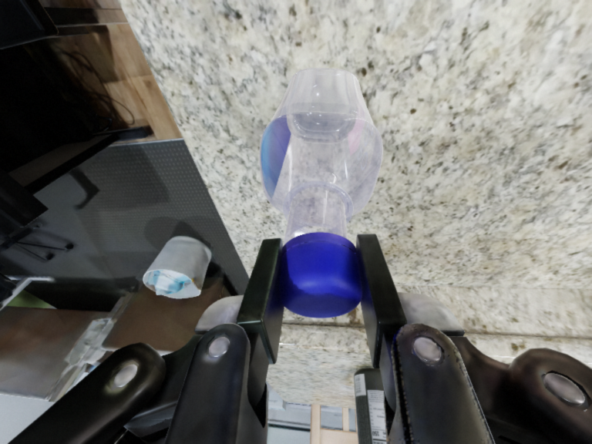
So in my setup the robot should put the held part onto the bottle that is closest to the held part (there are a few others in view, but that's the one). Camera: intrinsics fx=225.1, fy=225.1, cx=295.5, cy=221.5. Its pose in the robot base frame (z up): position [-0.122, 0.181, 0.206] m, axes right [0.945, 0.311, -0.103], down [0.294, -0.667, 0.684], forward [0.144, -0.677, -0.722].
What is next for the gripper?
Tilt the held part's rear end 4° to the left and 4° toward the viewer, pivoting on its leading end. Move the held part 1.4 mm to the left and 4.7 mm toward the viewer. Then slide it straight on.

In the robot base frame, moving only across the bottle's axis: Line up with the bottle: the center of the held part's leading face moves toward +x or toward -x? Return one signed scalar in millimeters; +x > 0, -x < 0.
-2.9

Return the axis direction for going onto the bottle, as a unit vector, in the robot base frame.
[0.00, 0.00, -1.00]

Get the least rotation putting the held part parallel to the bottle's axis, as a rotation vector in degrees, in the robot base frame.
[-3, -5, 0]

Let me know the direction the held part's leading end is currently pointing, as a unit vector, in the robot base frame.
[-0.08, 0.05, -1.00]
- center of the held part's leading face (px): (318, 256)
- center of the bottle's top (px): (315, 245)
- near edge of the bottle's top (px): (316, 221)
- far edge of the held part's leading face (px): (317, 275)
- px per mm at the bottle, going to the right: 2.5
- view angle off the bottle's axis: 49°
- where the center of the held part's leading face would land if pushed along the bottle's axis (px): (318, 253)
